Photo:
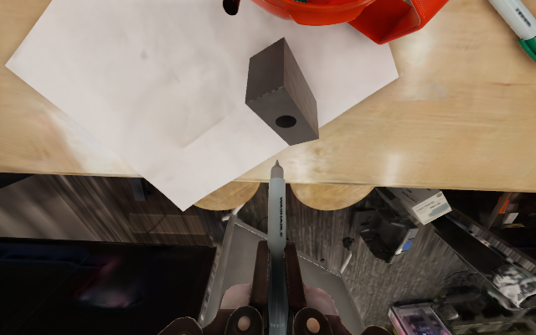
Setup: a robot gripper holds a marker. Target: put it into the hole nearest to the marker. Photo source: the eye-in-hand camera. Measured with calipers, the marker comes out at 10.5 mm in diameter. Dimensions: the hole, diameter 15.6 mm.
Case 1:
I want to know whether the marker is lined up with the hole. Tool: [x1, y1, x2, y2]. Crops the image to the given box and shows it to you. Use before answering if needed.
[220, 110, 350, 240]
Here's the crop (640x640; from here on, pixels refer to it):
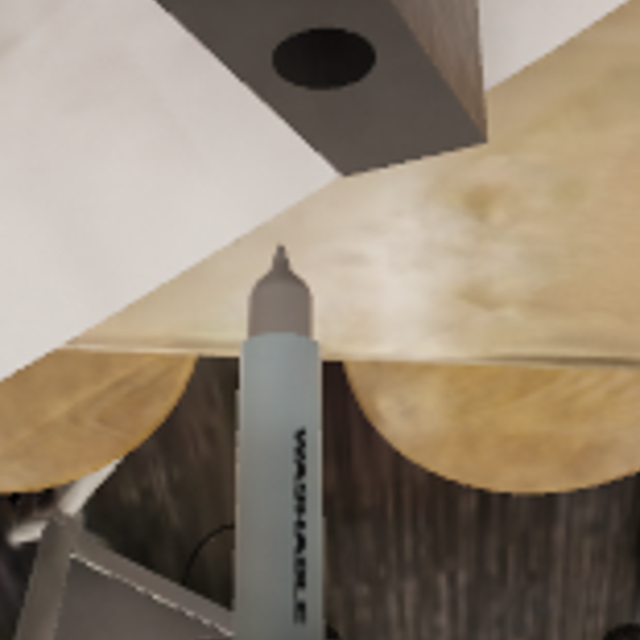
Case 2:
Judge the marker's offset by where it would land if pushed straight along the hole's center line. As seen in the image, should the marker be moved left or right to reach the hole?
Right
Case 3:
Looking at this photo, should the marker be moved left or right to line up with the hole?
It should be moved right.
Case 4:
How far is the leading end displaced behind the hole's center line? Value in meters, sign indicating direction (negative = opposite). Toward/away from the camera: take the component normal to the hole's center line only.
-0.0006
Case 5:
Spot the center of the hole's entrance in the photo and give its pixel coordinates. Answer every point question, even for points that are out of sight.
[323, 60]
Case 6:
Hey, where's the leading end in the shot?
[280, 245]
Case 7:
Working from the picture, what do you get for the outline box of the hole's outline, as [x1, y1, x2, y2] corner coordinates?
[272, 27, 375, 89]
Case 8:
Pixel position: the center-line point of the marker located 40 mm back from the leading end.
[278, 546]
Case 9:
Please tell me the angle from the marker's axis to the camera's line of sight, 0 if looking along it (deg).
64 deg
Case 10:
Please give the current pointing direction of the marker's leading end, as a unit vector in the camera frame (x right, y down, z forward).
[0.03, -0.92, 0.39]
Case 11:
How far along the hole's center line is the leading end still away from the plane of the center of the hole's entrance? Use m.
0.0308 m
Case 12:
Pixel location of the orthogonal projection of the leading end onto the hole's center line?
[323, 247]
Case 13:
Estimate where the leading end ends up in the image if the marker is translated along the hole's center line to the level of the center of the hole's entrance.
[285, 58]
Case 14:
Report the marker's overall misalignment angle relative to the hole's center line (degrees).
3 deg
